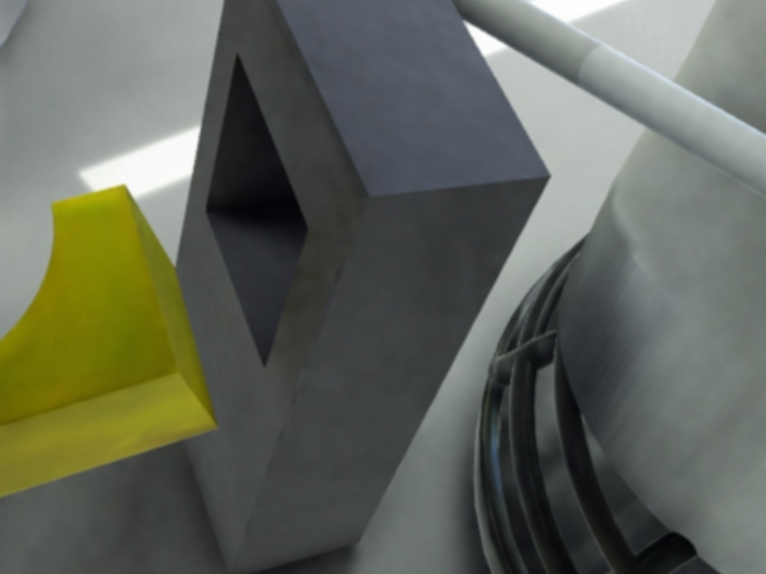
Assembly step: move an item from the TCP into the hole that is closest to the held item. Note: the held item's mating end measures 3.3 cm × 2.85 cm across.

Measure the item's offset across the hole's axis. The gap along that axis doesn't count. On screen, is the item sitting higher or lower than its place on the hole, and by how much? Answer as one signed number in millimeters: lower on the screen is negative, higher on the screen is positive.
-13.0 mm

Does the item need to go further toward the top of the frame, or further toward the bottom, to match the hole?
Further toward the top

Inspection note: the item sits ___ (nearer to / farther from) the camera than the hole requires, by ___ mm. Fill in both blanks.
Nearer to, 1.7 mm

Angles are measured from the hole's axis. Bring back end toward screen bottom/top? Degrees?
Toward screen top, 8°

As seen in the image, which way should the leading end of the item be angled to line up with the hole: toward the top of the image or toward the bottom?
bottom

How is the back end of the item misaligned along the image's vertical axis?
Tilted down

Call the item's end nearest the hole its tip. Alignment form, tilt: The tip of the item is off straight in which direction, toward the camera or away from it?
The tip is off straight by 20° toward the camera.

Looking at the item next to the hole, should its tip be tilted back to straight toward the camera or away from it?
Its tip should be tilted back away from the camera.

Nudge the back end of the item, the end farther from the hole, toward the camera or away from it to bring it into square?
Toward the camera
